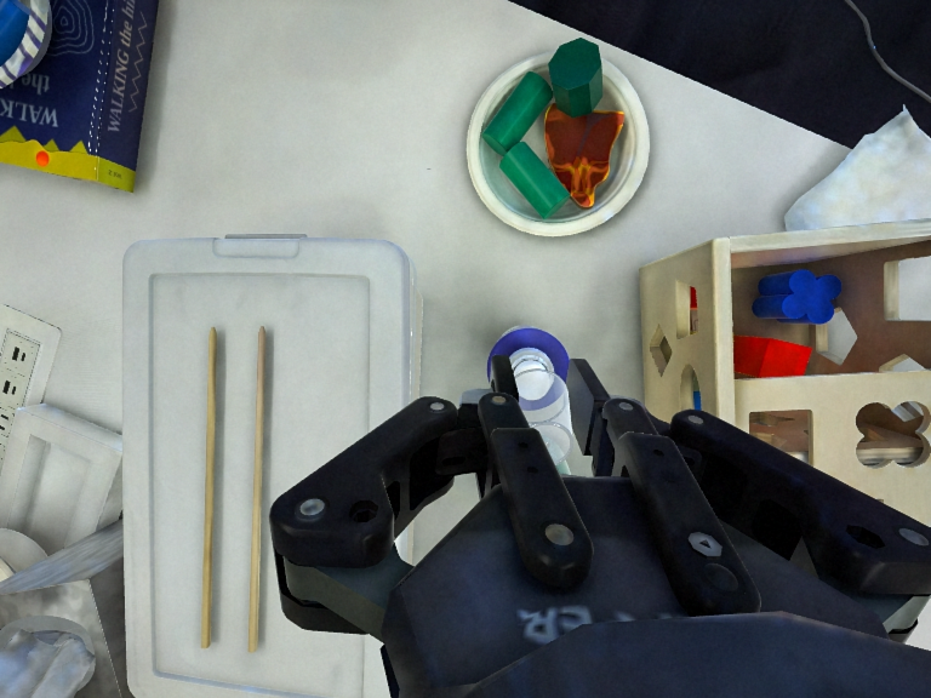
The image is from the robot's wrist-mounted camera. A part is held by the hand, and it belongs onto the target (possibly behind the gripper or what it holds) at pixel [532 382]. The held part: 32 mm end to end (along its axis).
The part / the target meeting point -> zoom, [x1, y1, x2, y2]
[460, 320, 590, 450]
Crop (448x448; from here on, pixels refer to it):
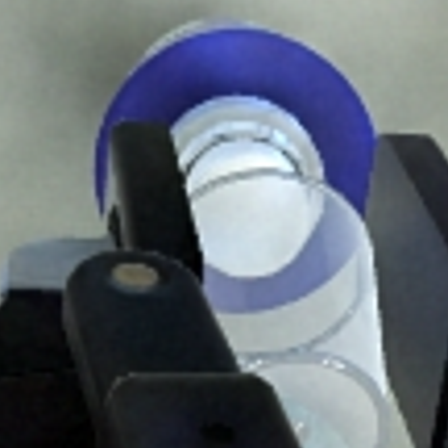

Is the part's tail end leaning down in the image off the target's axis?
yes

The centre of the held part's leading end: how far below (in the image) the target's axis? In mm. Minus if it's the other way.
0

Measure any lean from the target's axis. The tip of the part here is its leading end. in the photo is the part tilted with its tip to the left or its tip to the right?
left

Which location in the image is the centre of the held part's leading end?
[260, 265]

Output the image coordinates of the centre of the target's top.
[248, 216]

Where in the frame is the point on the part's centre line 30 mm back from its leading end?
[293, 424]

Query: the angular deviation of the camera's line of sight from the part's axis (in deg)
31.7 degrees

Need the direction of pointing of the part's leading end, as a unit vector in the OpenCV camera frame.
[0.04, -0.42, 0.91]

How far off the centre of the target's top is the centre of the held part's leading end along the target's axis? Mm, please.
Hard to tell when looking along the axis: probably 17 to 39 mm. A look from the side would settle it.

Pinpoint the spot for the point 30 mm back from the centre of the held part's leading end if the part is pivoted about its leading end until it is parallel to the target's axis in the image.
[276, 322]

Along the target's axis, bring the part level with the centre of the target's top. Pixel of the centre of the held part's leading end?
[248, 219]
